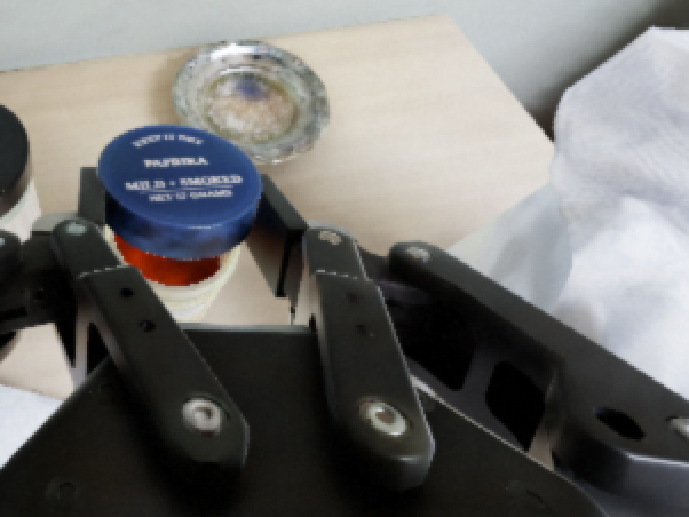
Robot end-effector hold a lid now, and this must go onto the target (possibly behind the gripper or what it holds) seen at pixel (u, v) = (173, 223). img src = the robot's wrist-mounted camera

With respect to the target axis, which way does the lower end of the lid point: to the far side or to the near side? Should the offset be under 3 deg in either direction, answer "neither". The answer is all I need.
near side
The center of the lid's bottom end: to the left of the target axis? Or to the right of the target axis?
left
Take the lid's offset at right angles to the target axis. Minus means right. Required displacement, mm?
-1.9 mm
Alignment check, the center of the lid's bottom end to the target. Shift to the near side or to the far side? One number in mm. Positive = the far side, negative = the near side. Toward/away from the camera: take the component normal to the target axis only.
-2.8
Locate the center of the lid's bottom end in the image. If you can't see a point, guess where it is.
[173, 199]
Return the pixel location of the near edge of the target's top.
[155, 289]
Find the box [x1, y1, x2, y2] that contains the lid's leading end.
[95, 151, 254, 260]
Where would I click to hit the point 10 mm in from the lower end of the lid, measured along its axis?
[177, 174]
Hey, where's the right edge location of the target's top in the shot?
[241, 244]
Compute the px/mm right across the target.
3.0
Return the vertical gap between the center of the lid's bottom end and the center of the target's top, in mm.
11.6 mm
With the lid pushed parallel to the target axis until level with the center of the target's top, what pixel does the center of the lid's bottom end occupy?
[169, 214]
